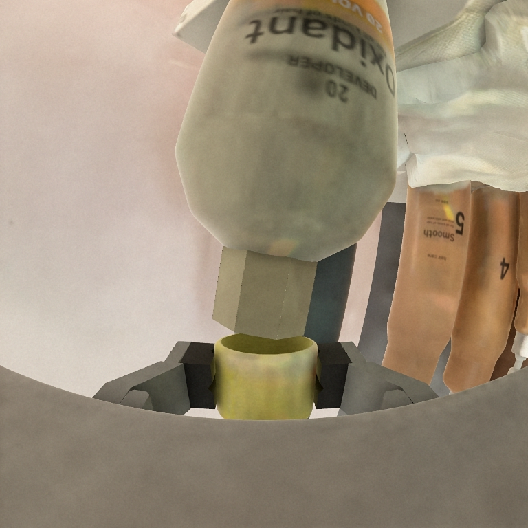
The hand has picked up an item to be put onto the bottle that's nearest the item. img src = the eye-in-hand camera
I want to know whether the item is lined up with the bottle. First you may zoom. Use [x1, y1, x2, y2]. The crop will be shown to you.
[180, 270, 360, 450]
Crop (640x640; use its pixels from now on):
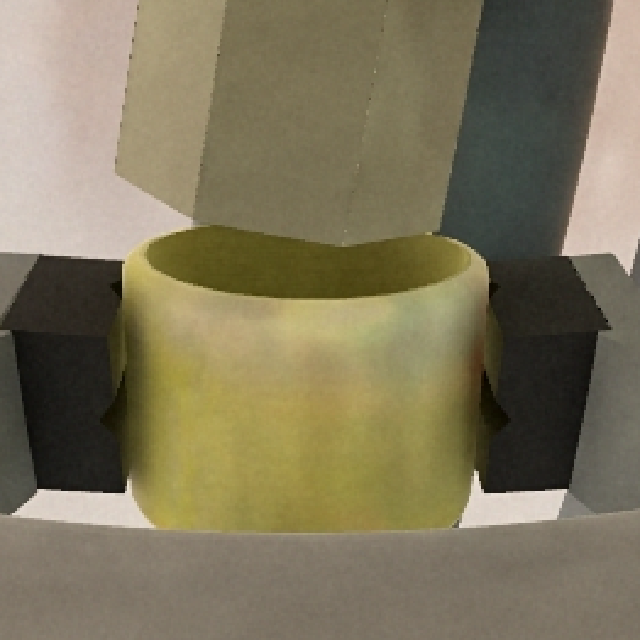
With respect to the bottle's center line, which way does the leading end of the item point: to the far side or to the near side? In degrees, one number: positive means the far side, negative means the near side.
+5
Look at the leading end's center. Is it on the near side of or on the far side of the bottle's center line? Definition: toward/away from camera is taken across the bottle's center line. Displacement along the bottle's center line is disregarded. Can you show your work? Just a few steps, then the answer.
Leading end at (305, 252), bottle at (280, 186)
Gap along the axis ≈ 7.5 mm
Pushed straight on, it lands at (319, 176)
Its miss has a component of 16.4 px to the far side
Scale that way ≈ 2.94 px/mm
Offset = 16.4 / 2.94 = 5.6 mm
So: Far side
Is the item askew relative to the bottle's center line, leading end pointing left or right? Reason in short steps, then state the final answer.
Leading end at (305, 252)
20 mm back along its center line: (302, 445)
If it were straight, that would be at (272, 434)
The difference has a component of 31.1 px right
At about 10.19 px/mm, that's 31.1 / 10.19 = 3.1 mm
Its rear end leans asin(3.1 / 20) = 9° that way, so its leading end points left
So: Left
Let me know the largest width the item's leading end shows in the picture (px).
367 px
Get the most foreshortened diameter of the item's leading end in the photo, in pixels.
90 px
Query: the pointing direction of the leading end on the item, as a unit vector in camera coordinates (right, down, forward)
[0.01, -1.00, 0.05]
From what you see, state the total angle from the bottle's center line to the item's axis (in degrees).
10 degrees
